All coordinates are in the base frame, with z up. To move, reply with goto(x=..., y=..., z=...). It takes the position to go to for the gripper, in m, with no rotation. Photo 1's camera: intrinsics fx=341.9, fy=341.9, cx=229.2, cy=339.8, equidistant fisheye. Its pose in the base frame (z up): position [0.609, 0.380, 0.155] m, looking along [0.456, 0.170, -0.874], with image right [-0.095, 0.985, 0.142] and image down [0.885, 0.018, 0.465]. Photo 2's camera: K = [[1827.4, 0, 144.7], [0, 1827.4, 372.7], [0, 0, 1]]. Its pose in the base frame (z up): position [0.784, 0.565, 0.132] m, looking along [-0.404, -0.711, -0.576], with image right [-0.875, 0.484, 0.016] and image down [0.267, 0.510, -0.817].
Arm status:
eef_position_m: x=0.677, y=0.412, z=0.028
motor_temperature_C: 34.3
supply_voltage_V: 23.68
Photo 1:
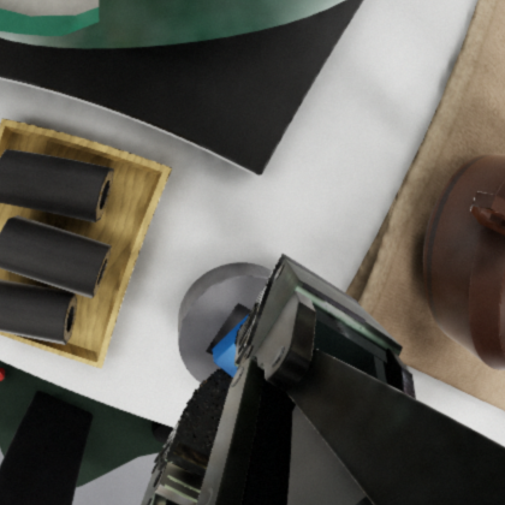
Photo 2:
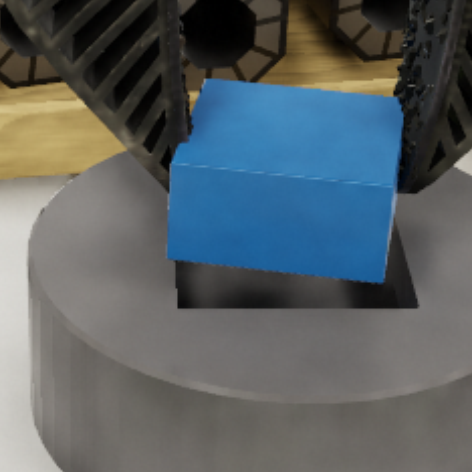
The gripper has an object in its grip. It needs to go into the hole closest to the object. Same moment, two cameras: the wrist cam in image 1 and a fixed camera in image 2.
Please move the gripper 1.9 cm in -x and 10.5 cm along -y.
goto(x=0.658, y=0.307, z=0.028)

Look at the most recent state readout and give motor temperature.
34.3 C
